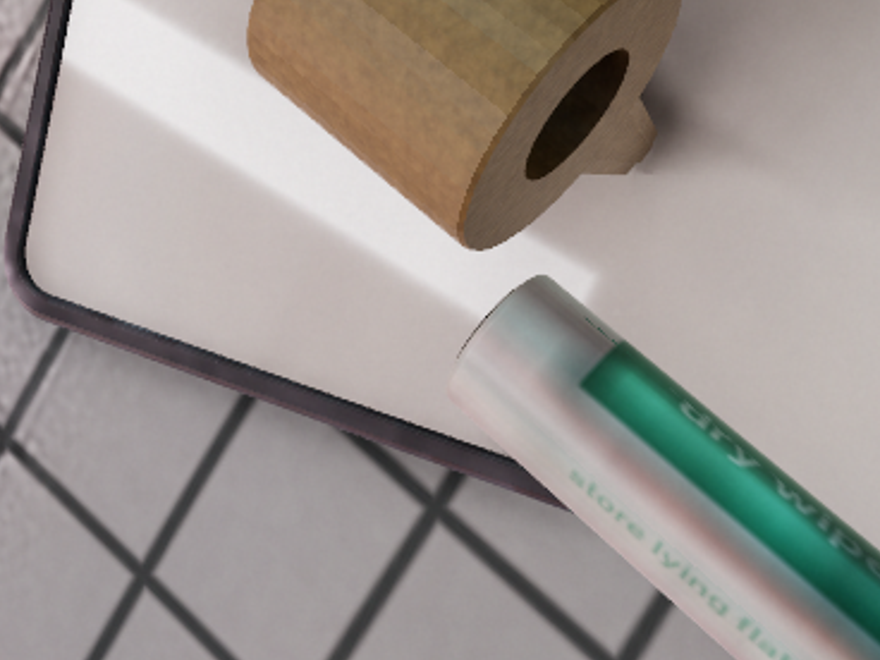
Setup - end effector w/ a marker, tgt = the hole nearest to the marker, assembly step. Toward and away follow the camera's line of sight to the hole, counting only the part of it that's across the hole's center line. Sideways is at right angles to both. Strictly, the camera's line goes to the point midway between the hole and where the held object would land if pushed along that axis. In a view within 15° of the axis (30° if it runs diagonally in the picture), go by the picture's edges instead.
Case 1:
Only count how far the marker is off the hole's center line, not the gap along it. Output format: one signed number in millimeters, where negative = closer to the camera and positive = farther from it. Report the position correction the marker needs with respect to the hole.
18.5
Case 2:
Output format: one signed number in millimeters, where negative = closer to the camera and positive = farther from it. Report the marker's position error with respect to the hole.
-18.5
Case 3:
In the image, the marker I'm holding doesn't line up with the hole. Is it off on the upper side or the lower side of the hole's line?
lower
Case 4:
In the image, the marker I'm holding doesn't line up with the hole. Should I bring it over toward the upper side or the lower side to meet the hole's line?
upper
